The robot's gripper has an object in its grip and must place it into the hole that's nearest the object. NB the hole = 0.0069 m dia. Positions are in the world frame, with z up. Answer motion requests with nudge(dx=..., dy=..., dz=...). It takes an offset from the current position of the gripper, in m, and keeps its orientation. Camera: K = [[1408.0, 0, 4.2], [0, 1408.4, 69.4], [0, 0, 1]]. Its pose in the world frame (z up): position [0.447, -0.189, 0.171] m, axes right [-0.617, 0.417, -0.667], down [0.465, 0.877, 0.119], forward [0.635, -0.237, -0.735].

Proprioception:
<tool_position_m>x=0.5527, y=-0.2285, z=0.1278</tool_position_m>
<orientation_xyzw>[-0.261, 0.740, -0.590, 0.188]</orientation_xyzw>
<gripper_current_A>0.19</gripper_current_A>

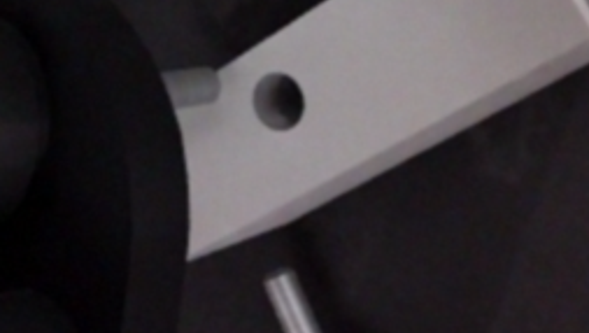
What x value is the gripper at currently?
0.5527
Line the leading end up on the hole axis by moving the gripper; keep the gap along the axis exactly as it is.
nudge(dx=-0.0058, dy=0.0056, dz=0.0000)
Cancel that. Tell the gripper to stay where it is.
nudge(dx=0.0000, dy=0.0000, dz=0.0000)
